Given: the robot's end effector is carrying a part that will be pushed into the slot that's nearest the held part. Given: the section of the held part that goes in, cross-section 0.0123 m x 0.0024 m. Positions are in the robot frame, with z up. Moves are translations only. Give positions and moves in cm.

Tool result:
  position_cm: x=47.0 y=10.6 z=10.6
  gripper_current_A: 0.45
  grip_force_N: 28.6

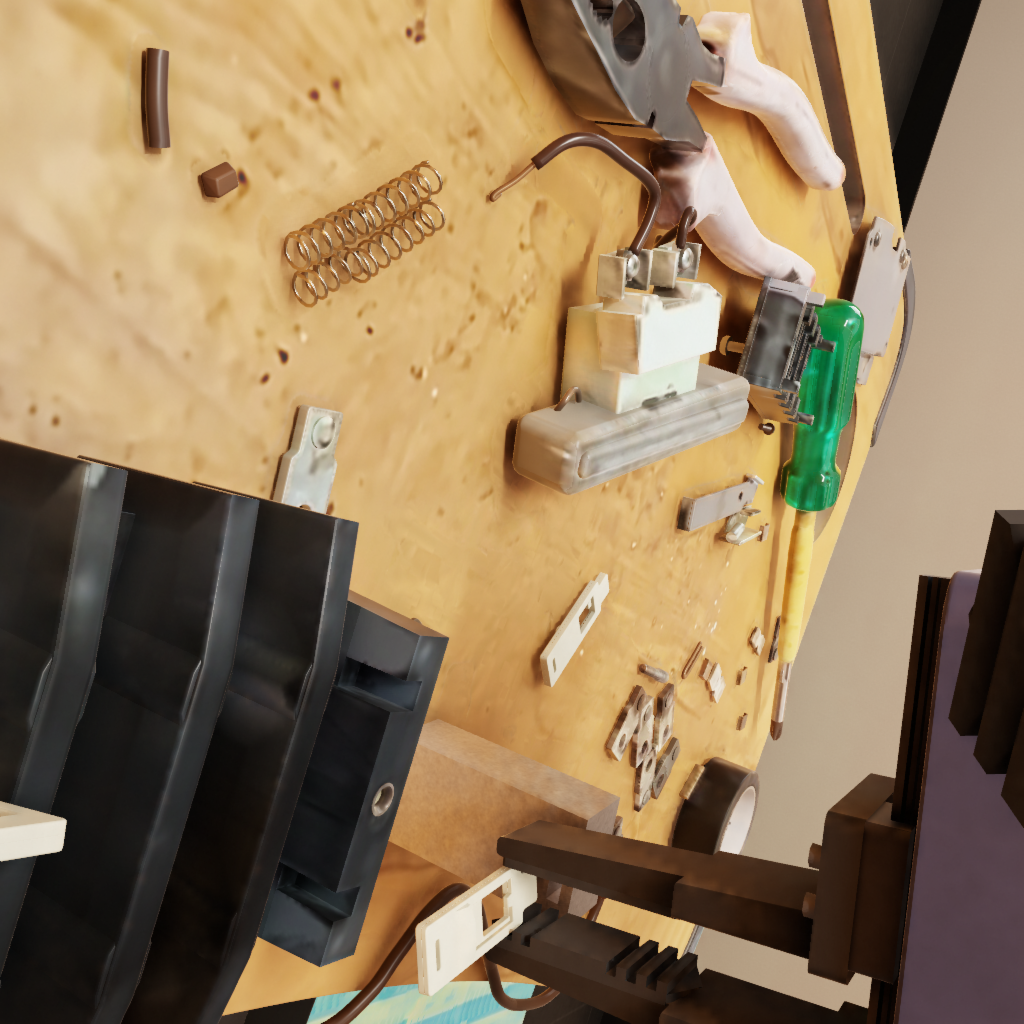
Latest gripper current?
0.45 A
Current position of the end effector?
x=47.0 y=10.6 z=10.6
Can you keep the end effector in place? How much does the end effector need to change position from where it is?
x=0.0 y=0.0 z=0.0
